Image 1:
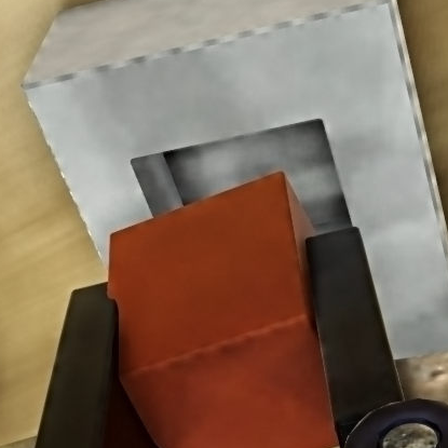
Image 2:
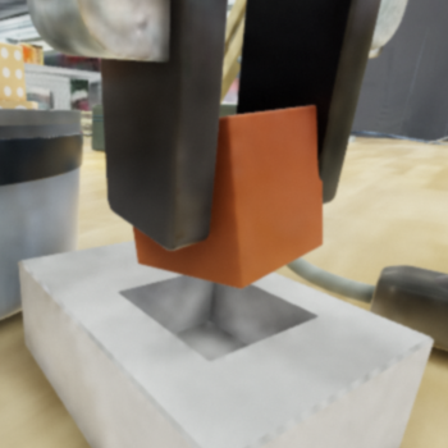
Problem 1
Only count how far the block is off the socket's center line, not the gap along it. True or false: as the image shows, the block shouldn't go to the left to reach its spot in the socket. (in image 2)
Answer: False
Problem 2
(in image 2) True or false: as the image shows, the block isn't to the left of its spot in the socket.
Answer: True
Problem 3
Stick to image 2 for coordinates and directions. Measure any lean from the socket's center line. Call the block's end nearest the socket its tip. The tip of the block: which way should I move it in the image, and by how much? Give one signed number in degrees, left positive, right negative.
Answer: 10°
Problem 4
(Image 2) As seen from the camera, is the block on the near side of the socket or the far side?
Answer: far
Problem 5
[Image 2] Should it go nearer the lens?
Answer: Yes
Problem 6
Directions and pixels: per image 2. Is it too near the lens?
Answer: No
